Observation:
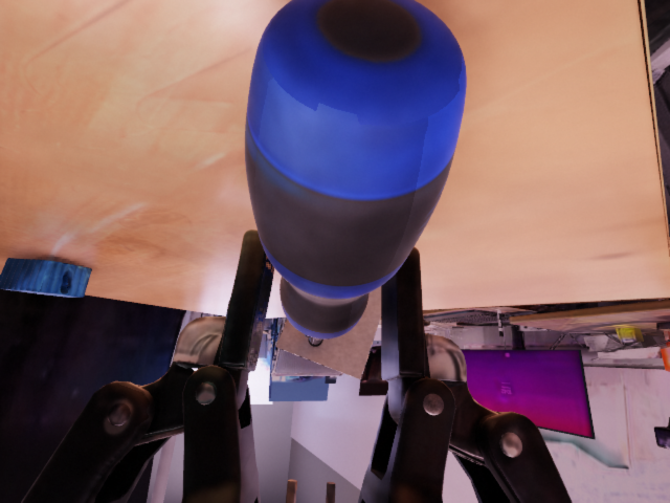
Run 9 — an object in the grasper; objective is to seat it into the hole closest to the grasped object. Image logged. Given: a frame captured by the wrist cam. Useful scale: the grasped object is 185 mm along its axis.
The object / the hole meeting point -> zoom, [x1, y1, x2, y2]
[240, 290, 350, 400]
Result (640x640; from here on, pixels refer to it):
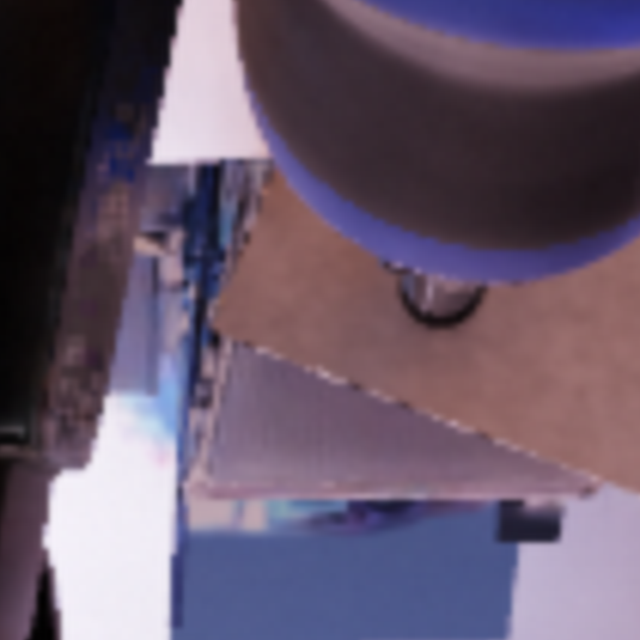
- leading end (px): (441, 278)
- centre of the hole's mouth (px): (443, 283)
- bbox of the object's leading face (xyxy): [403, 241, 479, 316]
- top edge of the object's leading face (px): (441, 240)
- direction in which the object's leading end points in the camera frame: [-0.09, 0.44, 0.89]
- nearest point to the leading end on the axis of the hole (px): (443, 282)
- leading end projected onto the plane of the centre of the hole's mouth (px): (441, 279)
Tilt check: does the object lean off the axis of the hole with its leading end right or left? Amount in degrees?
1° left
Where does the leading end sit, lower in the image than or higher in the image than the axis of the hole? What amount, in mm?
0.4 mm higher
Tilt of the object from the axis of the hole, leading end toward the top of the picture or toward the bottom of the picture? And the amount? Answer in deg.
9° down
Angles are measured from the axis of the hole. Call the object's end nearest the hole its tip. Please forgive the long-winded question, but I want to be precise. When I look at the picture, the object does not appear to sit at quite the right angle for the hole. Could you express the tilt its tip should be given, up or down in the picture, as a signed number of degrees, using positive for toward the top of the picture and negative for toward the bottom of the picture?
+9°
